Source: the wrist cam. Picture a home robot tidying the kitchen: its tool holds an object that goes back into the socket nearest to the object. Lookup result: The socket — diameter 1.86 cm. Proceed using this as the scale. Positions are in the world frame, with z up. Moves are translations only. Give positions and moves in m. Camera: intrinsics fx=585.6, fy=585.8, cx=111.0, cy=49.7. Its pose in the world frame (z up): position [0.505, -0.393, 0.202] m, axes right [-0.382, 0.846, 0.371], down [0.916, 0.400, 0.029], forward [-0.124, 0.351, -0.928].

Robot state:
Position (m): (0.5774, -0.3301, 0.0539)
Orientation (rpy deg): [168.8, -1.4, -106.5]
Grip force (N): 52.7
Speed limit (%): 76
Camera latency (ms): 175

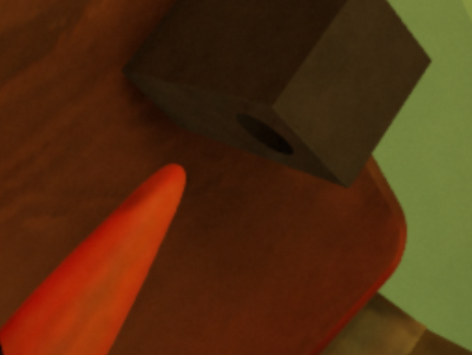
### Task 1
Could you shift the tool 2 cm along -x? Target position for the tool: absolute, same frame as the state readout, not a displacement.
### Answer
(0.5574, -0.3301, 0.0539)
